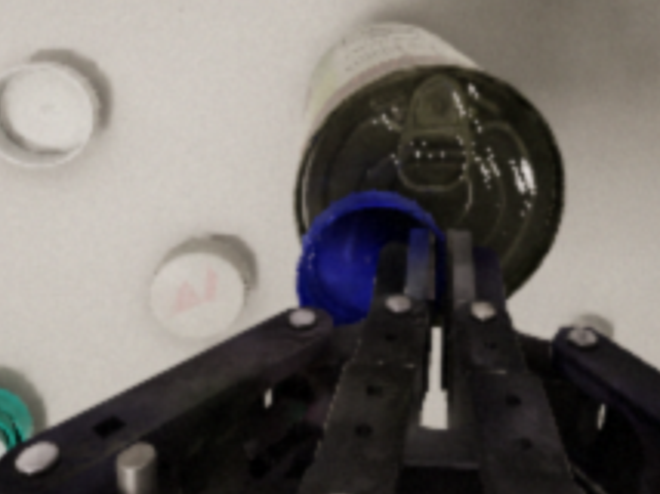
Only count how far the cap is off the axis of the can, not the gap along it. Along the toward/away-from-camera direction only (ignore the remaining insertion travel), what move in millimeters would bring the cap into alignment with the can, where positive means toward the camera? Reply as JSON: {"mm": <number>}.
{"mm": 9}

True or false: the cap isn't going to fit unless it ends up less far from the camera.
True

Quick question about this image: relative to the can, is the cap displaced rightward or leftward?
It's displaced leftward.

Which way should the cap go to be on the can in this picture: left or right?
right
